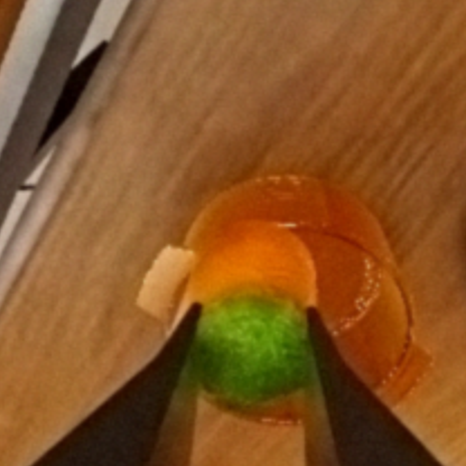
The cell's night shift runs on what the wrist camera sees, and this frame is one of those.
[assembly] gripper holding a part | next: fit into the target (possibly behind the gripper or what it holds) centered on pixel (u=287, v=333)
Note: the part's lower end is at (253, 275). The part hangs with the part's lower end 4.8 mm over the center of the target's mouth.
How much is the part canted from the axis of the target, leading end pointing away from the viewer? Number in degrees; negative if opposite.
8

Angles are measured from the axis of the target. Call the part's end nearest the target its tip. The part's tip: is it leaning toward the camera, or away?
away

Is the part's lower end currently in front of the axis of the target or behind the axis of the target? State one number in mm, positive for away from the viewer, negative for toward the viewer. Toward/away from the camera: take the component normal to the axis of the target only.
-26.4

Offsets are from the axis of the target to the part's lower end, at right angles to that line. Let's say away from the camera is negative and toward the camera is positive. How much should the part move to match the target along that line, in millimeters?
-26.4 mm
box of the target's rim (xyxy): [168, 231, 407, 421]
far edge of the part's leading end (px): (254, 329)
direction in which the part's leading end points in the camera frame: [0.01, -0.31, 0.95]
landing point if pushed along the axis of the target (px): (254, 266)
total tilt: 8°
